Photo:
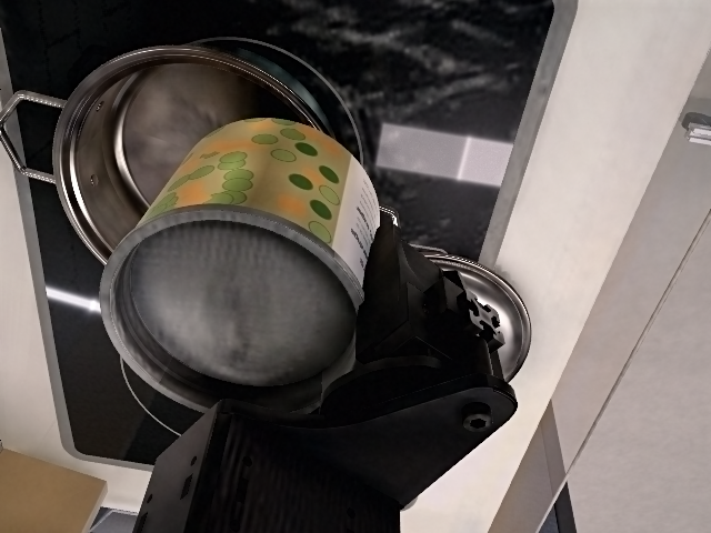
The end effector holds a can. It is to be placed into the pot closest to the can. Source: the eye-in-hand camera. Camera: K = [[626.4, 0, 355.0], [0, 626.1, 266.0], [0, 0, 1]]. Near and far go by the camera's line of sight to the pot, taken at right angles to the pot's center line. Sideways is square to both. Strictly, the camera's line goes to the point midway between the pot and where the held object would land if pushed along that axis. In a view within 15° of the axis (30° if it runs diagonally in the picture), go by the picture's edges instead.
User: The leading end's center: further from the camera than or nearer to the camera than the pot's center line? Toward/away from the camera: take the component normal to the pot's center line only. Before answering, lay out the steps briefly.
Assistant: Leading end at [276, 216], pot at [201, 199]
Gap along the axis ≈ 10.7 mm
Pushed straight in, it lands at [283, 200]
Its miss has a component of 35.8 px nearer to the camera
Scale that way ≈ 2.56 px/mm
Offset = 35.8 / 2.56 = 14.0 mm
Final answer: Nearer
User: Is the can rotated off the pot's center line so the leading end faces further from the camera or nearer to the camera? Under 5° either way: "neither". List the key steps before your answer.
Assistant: Leading end at [276, 216]
50 mm back along its center line: [239, 316]
If it were straight, that would be at [239, 314]
The difference has a component of 1.1 px further from the camera
At about 3.05 px/mm, that's 1.1 / 3.05 = 0.4 mm
Its back end leans asin(0.4 / 50) = 0° that way
Final answer: neither
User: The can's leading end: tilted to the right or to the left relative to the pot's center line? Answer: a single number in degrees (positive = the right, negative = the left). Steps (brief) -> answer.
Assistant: Leading end at [276, 216]
50 mm back along its center line: [239, 316]
If it were straight, that would be at [239, 314]
The difference has a component of 0.9 px to the right
At about 4.02 px/mm, that's 0.9 / 4.02 = 0.2 mm
Its back end leans asin(0.2 / 50) = 0° that way
Final answer: 0
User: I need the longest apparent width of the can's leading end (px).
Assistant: 209 px
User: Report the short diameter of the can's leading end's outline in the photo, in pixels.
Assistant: 175 px
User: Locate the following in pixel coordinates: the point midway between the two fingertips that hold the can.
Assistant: [341, 313]
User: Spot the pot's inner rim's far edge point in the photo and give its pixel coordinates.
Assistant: [158, 294]
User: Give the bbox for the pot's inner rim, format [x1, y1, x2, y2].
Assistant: [64, 58, 339, 309]
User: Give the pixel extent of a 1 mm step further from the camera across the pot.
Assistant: 2.5
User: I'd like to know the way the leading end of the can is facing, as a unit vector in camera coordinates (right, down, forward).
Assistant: [0.08, -0.57, 0.82]
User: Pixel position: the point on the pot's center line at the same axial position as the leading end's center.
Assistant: [191, 215]
